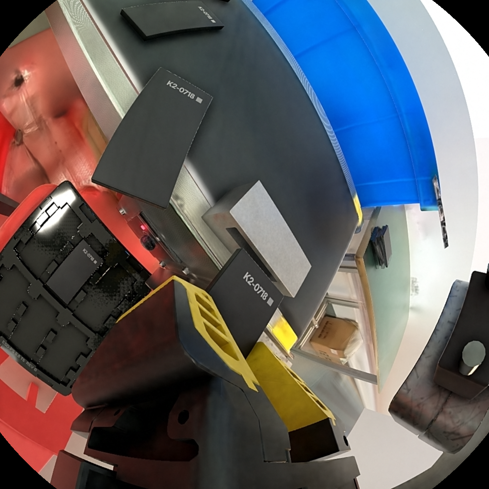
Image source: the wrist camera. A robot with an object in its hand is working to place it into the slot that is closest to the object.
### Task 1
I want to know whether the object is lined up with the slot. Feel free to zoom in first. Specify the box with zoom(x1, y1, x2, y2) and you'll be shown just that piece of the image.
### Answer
zoom(160, 190, 330, 360)
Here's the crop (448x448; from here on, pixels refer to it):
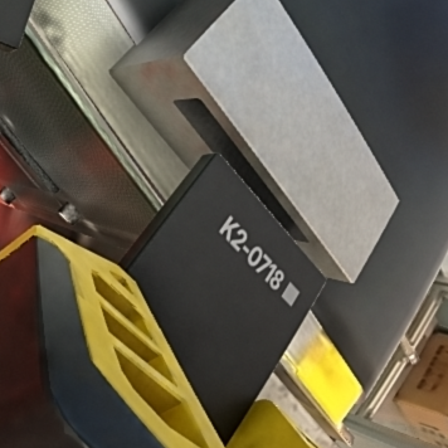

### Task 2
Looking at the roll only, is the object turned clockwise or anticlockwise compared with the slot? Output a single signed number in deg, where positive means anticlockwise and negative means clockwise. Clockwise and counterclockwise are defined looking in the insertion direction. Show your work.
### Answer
Across its leading end, its midline runs from [210, 151] to [320, 278]
Matched to the slot, that would run from [217, 150] to [312, 277]
So it's rolled about 6° anticlockwise
=> +6

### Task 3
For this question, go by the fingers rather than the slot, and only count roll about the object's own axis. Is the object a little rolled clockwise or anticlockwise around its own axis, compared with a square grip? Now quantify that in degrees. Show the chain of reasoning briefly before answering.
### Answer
Across its leading end, its midline runs from [210, 151] to [320, 278]
Square in the fingers, that would run from [211, 151] to [319, 278]
So it's rolled about 1° anticlockwise
=> 1 deg anticlockwise

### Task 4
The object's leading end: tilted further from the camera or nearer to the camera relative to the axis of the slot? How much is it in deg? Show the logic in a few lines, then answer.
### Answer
If it were straight, the object would be seen about 68° from end-on
It's seen about 64° from end-on
Its back end leans 68 - 64 = 4° nearer to the camera, so its leading end points further from the camera
=> 4 deg further

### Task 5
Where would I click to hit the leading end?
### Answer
[269, 220]

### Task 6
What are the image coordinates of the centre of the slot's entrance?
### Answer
[245, 176]

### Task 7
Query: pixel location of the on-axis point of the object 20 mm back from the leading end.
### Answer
[223, 289]

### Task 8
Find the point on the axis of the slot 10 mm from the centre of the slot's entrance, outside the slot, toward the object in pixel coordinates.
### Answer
[221, 208]

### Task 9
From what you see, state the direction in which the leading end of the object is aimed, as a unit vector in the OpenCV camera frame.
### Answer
[0.53, -0.69, 0.49]

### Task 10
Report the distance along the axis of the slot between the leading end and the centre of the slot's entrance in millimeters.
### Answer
5.5 mm

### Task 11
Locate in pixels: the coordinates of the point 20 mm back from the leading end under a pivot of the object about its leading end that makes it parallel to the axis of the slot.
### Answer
[221, 290]

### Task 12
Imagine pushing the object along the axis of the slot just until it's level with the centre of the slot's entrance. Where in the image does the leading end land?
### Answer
[281, 202]
